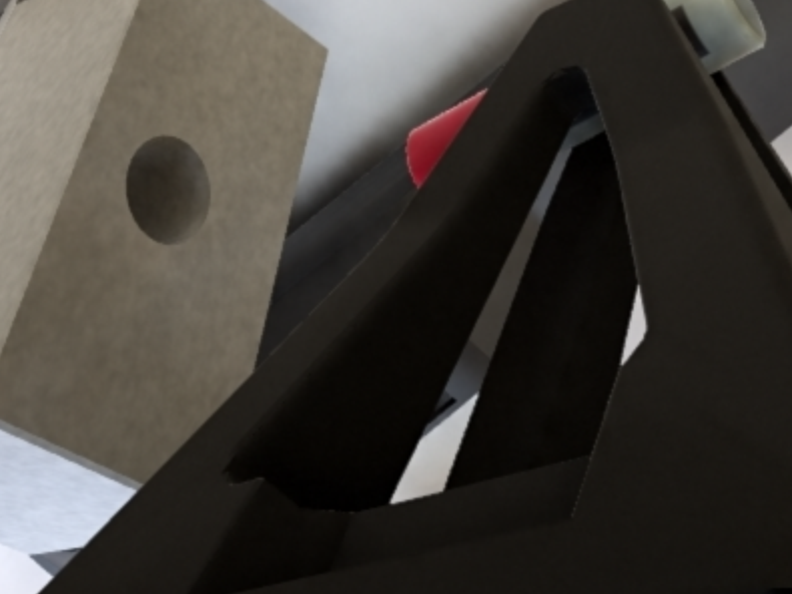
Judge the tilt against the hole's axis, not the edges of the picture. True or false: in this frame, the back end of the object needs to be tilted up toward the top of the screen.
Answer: False

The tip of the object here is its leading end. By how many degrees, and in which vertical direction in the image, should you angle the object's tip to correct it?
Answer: 9° up

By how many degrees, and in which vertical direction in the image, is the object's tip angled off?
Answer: 9° down

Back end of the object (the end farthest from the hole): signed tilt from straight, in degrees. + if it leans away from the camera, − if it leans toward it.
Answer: 10°

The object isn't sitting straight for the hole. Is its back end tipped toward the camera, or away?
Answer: Away

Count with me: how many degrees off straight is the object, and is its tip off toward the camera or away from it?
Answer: 10 degrees, toward the camera.

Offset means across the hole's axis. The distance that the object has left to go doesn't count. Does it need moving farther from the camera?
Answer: No.

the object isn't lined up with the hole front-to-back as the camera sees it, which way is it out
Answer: back, away from the camera

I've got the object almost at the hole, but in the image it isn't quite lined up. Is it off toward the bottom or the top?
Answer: bottom

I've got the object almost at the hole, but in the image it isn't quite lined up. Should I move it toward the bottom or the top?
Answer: top

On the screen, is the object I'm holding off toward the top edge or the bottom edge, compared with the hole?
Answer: bottom
